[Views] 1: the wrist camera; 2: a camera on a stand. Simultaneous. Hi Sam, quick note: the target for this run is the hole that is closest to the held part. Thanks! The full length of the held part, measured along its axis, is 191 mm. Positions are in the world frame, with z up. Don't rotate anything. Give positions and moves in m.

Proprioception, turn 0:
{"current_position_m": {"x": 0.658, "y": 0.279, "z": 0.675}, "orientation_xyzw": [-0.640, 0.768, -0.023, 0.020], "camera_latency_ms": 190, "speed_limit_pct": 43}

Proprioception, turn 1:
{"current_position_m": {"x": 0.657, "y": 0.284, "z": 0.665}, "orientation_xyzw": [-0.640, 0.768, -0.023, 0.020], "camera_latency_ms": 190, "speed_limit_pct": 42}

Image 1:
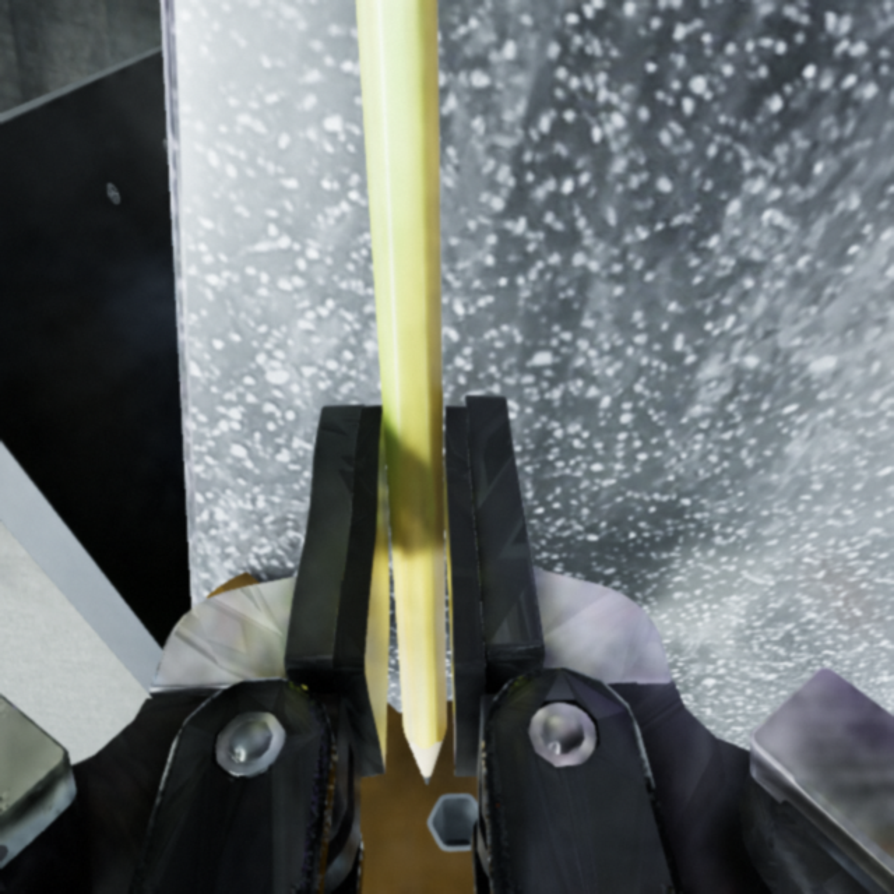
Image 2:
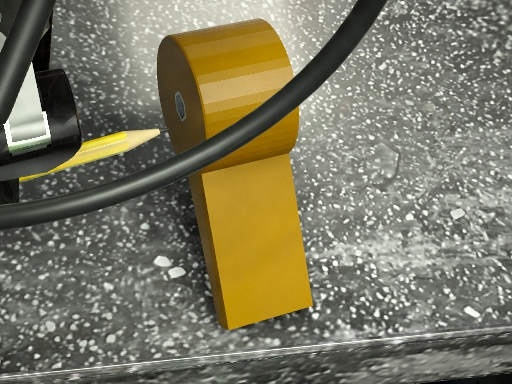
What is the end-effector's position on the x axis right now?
0.657 m

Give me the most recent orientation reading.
[-0.640, 0.768, -0.023, 0.020]

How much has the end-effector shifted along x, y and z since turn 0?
{"x": -0.001, "y": 0.005, "z": -0.010}
